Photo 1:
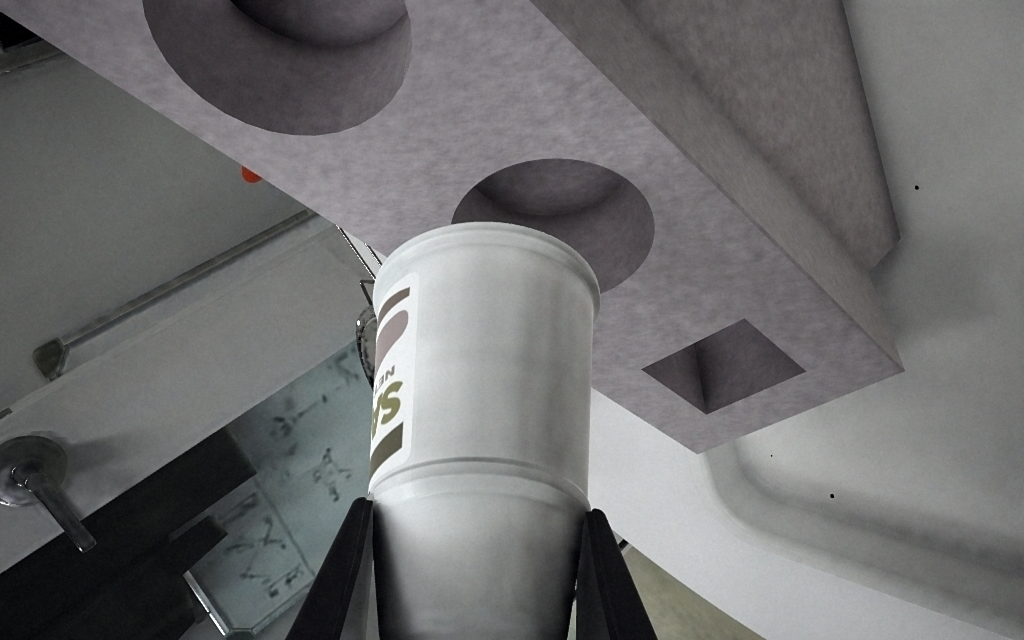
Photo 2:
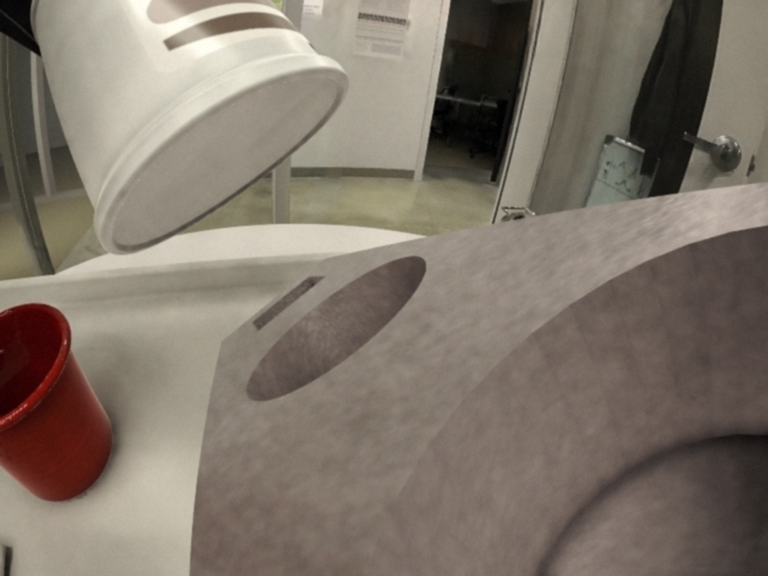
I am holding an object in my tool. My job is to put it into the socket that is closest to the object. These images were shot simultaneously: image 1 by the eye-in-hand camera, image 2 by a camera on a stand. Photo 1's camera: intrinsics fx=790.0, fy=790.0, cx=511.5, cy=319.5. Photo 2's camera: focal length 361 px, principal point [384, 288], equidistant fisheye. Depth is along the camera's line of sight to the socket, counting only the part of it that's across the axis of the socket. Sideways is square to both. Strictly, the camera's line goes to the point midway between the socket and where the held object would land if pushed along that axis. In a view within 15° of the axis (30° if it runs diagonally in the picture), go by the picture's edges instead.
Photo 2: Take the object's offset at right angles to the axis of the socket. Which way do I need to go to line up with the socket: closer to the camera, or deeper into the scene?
Deeper into the scene.
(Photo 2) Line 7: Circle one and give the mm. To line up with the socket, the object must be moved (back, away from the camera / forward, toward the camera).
Back, away from the camera, 23.4 mm
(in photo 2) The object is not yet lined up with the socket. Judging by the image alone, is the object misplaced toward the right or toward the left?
Toward the right
